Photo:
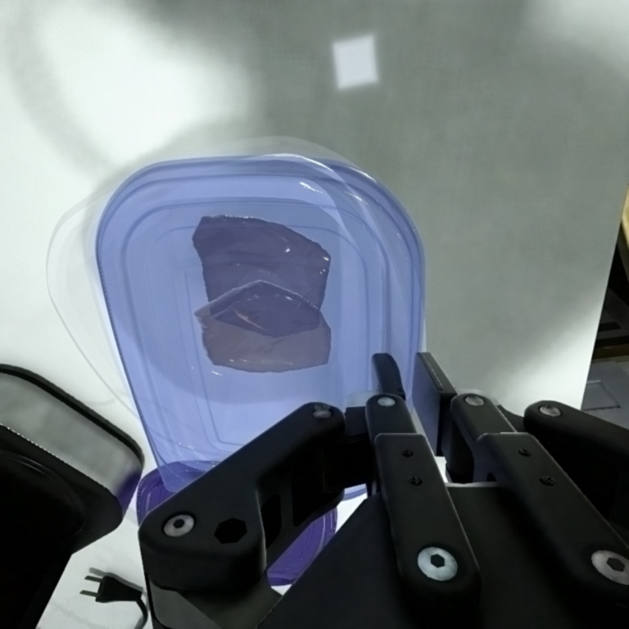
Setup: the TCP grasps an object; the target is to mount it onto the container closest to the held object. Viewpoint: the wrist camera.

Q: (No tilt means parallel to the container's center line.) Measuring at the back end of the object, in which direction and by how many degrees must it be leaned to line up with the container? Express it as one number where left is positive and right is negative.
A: -4°

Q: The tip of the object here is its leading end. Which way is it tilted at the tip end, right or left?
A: right

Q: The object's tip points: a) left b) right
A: b

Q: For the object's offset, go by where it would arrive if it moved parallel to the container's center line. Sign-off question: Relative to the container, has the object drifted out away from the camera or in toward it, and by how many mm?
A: In toward the camera, 6.3 mm

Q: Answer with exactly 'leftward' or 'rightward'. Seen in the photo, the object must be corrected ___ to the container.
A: leftward
